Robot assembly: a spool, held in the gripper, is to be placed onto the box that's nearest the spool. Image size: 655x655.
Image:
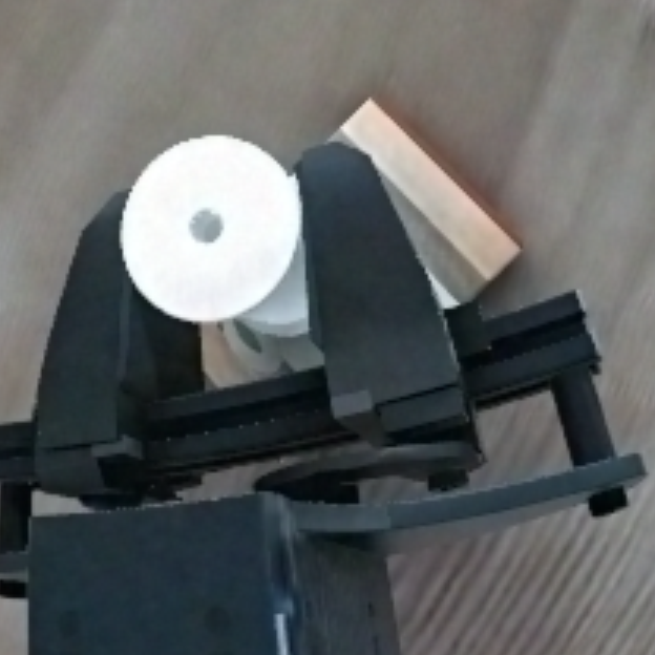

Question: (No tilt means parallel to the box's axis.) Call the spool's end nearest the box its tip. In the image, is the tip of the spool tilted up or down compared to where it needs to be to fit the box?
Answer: down

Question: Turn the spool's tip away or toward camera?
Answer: toward

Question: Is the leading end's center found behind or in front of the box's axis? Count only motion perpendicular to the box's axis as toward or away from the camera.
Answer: behind

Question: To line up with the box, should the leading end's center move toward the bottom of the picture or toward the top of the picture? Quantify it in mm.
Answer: 3 mm down

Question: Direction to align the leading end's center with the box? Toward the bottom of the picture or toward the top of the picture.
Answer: down

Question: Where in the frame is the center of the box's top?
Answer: [328, 282]

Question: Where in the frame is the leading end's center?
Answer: [286, 267]

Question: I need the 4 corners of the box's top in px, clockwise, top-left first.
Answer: [152, 307], [374, 91], [527, 243], [279, 465]

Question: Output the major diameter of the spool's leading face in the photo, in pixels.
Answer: 136

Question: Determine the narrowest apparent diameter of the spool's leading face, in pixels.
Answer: 130

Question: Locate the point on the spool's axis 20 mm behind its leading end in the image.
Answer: [259, 254]

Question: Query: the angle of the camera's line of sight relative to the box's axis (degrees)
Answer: 15

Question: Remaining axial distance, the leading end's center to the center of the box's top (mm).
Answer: Hard to tell from nearly end-on: roughly 0 to 14 mm. A look from the side would help.

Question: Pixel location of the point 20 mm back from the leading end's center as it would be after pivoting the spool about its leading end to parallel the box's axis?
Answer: [254, 266]

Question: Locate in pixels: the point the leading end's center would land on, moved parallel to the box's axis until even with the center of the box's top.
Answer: [291, 267]

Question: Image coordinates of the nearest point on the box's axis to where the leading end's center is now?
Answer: [324, 282]

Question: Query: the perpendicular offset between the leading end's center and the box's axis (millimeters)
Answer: 9
